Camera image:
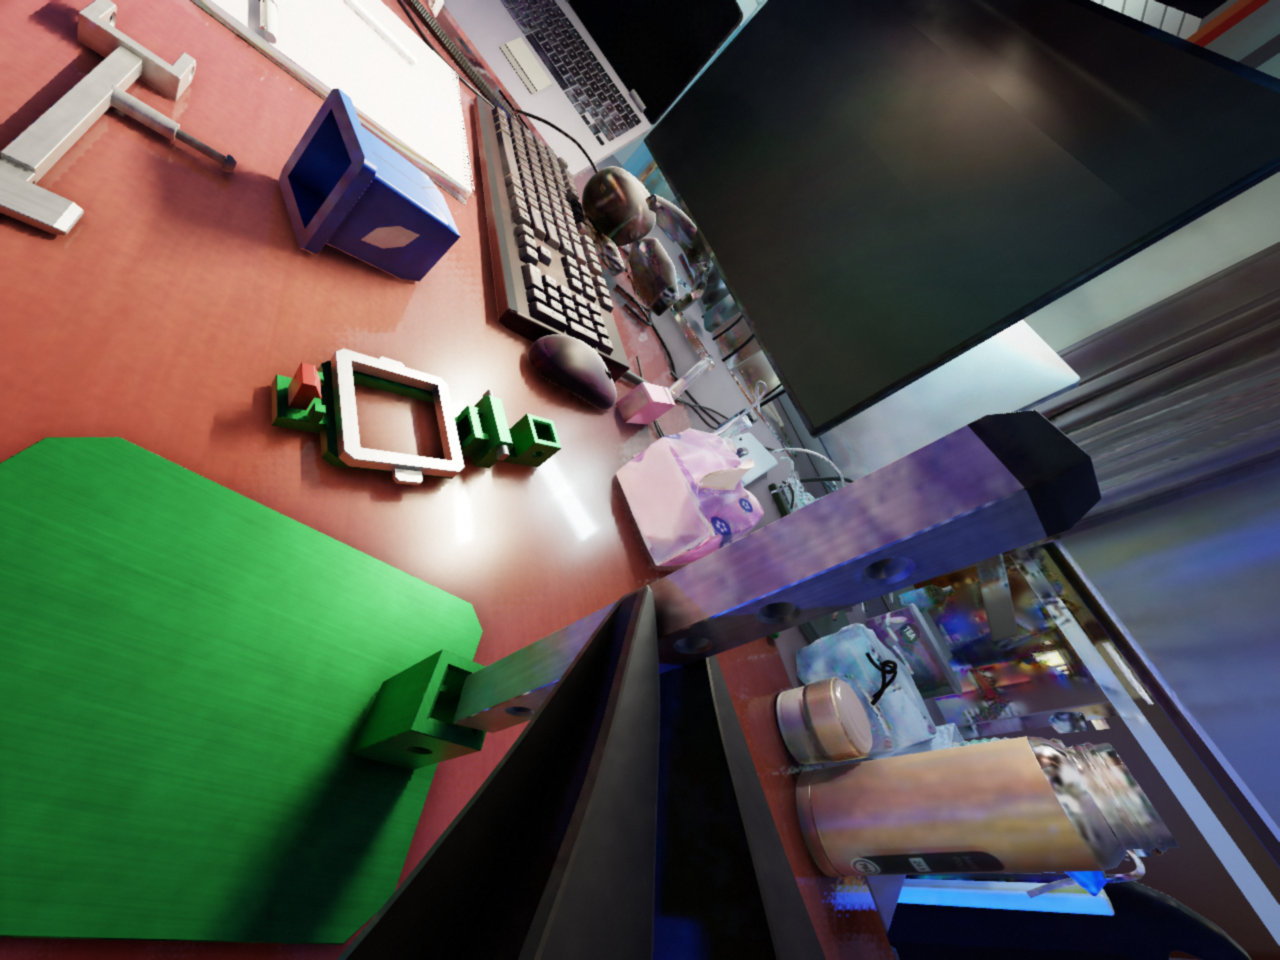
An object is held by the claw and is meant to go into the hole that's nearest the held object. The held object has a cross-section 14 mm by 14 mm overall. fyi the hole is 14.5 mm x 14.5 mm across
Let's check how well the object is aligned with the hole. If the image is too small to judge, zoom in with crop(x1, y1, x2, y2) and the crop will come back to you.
crop(350, 570, 580, 800)
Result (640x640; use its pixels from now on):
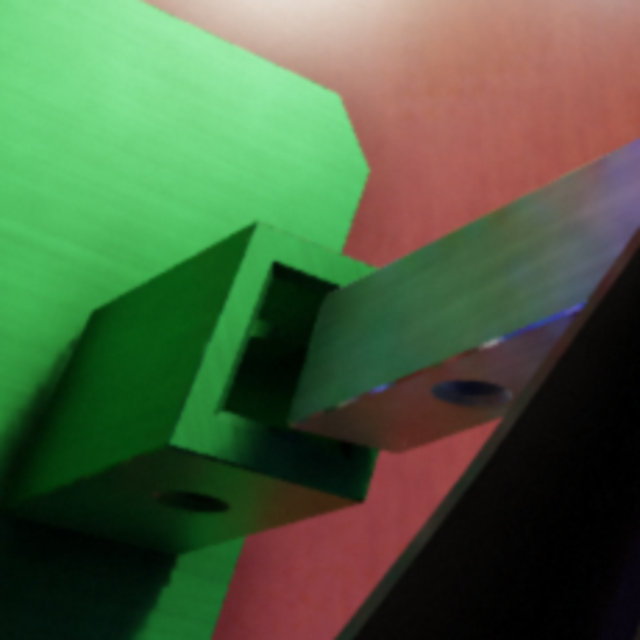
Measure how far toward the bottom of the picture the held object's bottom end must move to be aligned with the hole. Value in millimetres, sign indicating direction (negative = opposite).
-3.7
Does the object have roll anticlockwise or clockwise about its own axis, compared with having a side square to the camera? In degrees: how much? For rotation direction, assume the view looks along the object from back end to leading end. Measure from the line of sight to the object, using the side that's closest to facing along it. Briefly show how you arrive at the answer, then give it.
Across its leading end, its midline runs from (333, 441) to (365, 320)
Square to the camera, that would run from (363, 438) to (336, 321)
So it's rolled about 33° clockwise
Answer: 33 degrees clockwise
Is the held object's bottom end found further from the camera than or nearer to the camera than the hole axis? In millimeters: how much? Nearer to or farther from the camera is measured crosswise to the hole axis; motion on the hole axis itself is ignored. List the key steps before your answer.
Leading end at (349, 378), hole at (310, 357)
Gap along the axis ≈ 1.3 mm
Pushed straight in, it lands at (343, 381)
Its miss has a component of 29.0 px further from the camera
Scale that way ≈ 8.52 px/mm
Offset = 29.0 / 8.52 = 3.4 mm
Answer: 3.4 mm further
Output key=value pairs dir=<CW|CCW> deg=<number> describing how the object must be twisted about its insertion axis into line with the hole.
dir=CW deg=3
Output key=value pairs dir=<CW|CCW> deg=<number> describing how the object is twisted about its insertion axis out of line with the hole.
dir=CCW deg=3
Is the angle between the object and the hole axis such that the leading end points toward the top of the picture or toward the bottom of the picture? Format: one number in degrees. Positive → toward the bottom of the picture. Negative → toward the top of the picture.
1
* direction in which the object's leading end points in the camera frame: [-0.72, 0.49, 0.49]
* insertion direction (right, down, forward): [-0.73, 0.47, 0.49]
